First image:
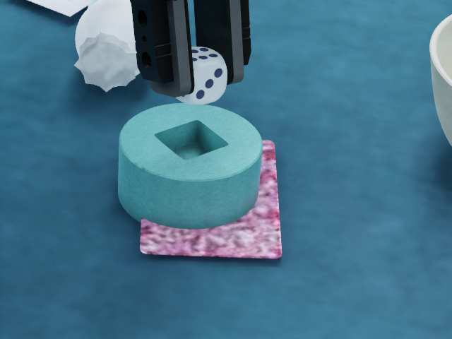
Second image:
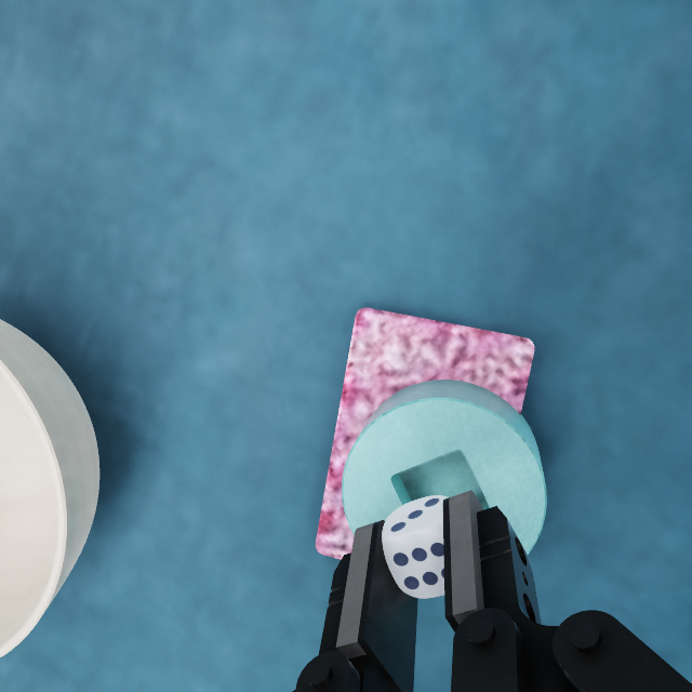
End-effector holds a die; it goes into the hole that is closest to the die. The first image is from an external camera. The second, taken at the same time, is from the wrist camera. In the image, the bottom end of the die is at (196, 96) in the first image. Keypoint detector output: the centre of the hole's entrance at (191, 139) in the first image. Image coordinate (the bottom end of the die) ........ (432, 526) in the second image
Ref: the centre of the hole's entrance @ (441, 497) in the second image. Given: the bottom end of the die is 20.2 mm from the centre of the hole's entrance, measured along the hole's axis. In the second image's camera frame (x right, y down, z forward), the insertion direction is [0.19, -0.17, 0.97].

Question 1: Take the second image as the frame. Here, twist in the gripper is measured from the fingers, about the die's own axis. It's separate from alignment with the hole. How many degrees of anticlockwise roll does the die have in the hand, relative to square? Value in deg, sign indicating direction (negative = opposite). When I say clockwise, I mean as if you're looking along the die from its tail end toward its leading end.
-2

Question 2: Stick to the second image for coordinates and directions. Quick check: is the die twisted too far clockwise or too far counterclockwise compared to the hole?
clockwise

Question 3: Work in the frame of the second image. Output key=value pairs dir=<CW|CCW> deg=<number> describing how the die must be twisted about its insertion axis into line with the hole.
dir=CCW deg=3

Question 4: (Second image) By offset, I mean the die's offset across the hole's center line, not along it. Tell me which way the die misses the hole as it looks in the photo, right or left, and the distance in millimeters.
Left, 1 millimeter

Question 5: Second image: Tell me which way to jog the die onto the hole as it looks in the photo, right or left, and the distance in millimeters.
Right, 1 millimeter

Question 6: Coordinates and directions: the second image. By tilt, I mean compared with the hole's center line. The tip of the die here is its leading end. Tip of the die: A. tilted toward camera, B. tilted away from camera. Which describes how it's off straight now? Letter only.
A

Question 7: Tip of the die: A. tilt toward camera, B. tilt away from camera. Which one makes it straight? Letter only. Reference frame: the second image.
B
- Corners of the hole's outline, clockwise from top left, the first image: (152, 134), (197, 119), (230, 144), (184, 160)
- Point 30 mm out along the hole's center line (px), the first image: (194, 74)
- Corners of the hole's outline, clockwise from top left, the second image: (388, 476), (461, 447), (495, 518), (421, 545)
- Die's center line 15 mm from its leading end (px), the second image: (426, 559)
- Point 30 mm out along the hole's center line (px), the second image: (433, 544)
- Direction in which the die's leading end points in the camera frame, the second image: [0.20, -0.28, 0.94]
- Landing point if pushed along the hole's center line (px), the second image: (438, 496)
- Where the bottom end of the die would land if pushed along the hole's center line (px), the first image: (193, 139)

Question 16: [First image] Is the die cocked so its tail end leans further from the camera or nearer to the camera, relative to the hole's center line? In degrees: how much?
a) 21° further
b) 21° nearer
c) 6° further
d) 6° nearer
c

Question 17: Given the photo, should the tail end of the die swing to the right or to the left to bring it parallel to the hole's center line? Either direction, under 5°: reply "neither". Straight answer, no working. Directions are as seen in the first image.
neither
